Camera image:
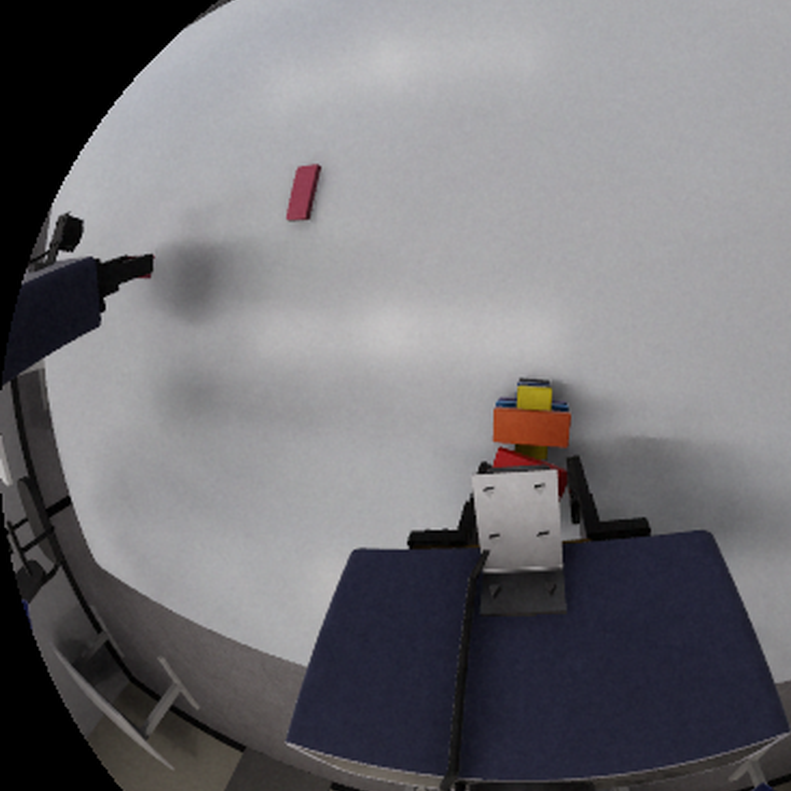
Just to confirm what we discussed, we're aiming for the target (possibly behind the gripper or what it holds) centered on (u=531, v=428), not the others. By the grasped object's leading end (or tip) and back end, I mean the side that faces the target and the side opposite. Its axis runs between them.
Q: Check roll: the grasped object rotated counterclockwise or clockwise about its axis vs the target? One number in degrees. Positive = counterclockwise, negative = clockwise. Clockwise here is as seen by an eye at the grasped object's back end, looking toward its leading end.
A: -15
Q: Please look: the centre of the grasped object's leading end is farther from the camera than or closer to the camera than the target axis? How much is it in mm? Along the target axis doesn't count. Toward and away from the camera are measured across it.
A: farther, 26 mm
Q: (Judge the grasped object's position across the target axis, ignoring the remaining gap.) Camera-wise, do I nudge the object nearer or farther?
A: nearer
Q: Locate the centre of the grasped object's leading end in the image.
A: (529, 473)
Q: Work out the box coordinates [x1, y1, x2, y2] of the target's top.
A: [491, 408, 571, 448]
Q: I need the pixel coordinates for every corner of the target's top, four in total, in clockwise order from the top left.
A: (493, 408), (571, 414), (568, 448), (491, 443)
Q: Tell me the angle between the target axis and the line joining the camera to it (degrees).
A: 16 degrees
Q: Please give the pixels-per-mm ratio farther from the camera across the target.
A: 1.7
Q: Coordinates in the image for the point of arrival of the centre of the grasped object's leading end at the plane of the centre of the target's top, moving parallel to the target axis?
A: (529, 472)
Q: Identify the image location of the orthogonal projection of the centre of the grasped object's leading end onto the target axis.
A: (531, 429)
